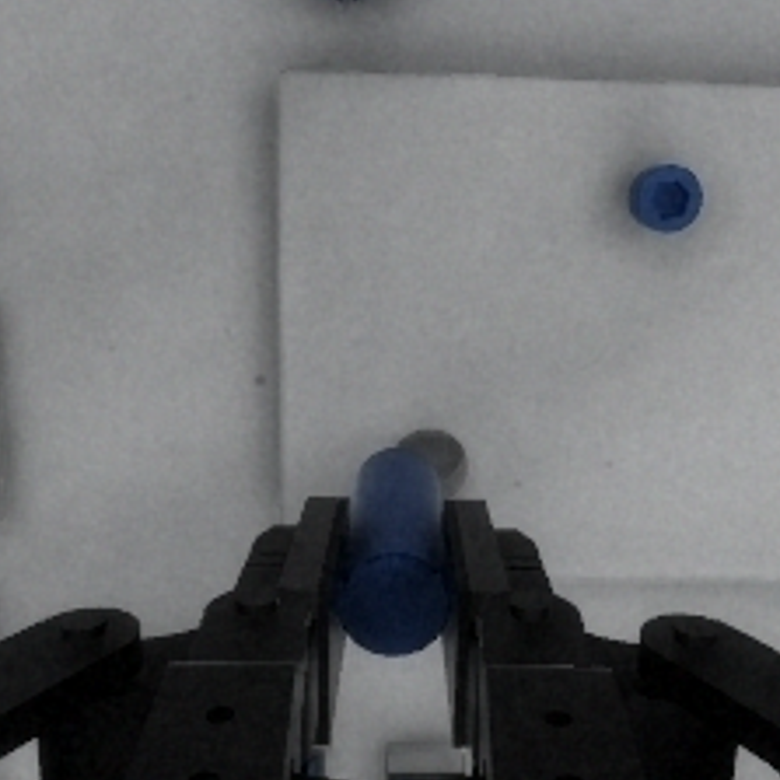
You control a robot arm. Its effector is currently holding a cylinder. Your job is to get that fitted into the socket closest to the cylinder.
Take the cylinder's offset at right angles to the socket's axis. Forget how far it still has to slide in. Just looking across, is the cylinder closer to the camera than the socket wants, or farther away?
closer

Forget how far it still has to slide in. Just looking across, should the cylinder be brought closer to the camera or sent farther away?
farther away

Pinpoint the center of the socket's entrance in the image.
(428, 467)

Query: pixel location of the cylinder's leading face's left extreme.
(355, 488)

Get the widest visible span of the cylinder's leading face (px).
84

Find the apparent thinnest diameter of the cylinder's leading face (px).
79

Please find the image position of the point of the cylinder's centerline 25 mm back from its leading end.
(396, 537)

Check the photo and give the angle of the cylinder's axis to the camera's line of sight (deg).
20

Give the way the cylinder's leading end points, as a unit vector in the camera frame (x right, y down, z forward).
[-0.03, -0.24, 0.97]

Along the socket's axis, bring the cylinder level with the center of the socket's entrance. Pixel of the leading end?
(397, 453)
